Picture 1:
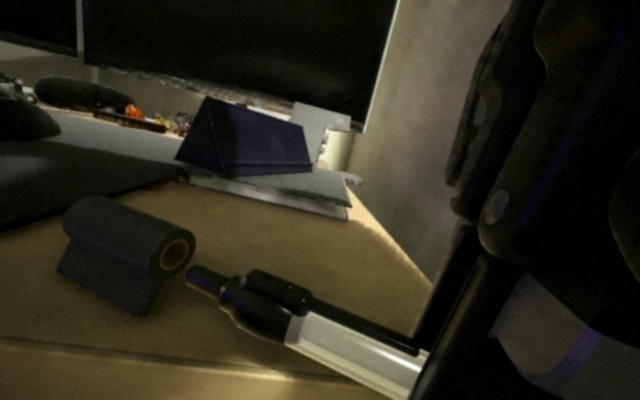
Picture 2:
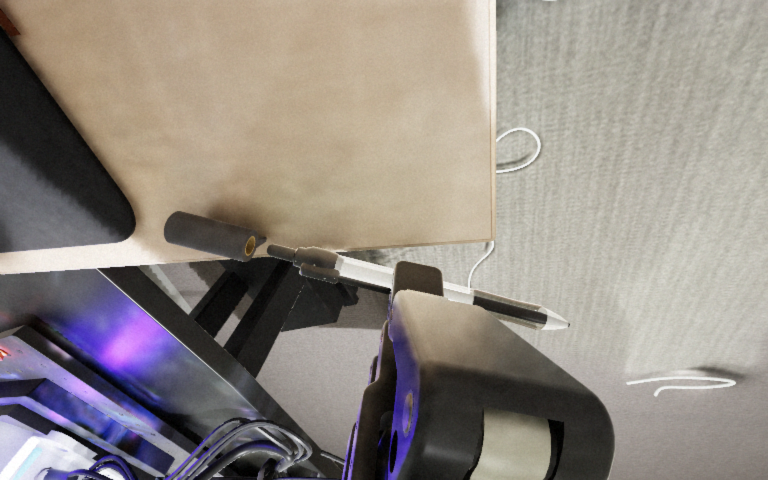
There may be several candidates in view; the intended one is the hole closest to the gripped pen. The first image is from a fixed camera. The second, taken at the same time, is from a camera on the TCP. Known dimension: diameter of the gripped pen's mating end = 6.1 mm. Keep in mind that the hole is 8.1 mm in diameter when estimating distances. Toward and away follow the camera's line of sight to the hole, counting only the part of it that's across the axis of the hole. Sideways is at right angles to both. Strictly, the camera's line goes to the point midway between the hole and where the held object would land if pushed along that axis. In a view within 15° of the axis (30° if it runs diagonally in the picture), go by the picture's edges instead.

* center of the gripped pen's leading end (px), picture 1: (190, 272)
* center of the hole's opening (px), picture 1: (174, 254)
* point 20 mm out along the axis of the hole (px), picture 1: (231, 279)
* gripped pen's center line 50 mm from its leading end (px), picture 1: (363, 353)
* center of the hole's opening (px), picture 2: (250, 245)
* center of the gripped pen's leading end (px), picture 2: (268, 249)
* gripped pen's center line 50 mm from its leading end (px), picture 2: (372, 275)
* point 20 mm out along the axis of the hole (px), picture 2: (292, 256)
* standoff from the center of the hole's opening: 0.008 m
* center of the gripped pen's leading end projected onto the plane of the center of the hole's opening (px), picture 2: (252, 245)
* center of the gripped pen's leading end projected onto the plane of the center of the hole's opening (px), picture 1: (170, 263)

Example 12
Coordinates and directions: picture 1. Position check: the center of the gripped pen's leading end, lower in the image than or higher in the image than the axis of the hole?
lower

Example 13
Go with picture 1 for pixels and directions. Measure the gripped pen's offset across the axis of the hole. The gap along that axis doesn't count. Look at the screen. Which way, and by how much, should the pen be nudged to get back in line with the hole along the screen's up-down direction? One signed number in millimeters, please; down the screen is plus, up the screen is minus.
-3 mm

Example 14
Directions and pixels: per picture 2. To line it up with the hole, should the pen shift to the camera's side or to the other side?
the camera's side

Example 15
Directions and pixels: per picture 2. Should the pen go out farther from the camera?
No

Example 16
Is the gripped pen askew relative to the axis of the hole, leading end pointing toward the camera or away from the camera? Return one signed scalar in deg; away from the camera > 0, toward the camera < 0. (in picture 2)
0
